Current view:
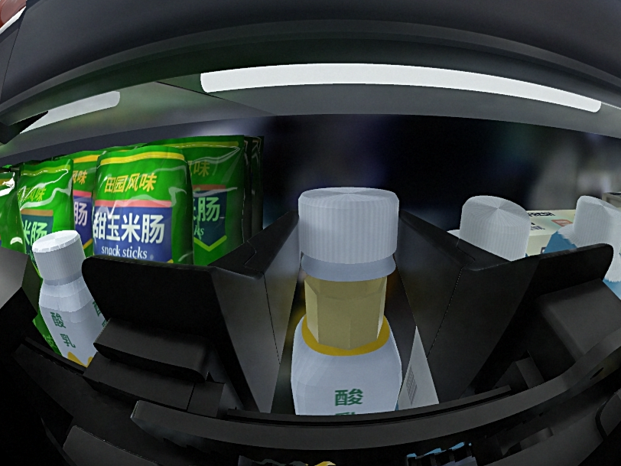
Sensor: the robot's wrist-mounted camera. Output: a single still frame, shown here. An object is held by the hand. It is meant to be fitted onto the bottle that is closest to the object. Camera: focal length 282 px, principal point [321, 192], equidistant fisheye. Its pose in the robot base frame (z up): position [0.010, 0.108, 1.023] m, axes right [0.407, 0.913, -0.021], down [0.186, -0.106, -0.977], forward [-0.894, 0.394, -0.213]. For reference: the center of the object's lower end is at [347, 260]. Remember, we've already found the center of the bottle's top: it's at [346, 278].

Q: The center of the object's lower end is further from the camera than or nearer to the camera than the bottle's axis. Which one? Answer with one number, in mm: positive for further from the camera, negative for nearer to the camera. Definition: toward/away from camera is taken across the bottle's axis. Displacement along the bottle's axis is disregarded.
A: 5.3
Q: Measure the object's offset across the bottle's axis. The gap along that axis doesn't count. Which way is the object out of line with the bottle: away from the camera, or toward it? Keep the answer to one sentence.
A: It is out of line away from the camera.
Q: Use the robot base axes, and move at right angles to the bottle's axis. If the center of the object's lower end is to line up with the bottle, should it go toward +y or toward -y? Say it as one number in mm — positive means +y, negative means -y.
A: -3.0
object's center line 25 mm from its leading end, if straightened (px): [348, 198]
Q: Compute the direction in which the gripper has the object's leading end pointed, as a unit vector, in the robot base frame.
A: [0.06, -0.04, -1.00]
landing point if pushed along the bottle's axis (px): [347, 272]
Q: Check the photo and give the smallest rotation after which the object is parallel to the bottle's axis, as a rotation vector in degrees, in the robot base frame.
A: [2, 3, 0]
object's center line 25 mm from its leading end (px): [348, 197]
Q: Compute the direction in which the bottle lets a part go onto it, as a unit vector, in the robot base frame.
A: [0.00, 0.00, -1.00]
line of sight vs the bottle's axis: 60°
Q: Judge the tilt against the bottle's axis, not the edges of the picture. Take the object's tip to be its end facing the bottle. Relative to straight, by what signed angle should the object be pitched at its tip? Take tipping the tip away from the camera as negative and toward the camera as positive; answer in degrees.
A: -4°
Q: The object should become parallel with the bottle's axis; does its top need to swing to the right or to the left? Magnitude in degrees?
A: 0°
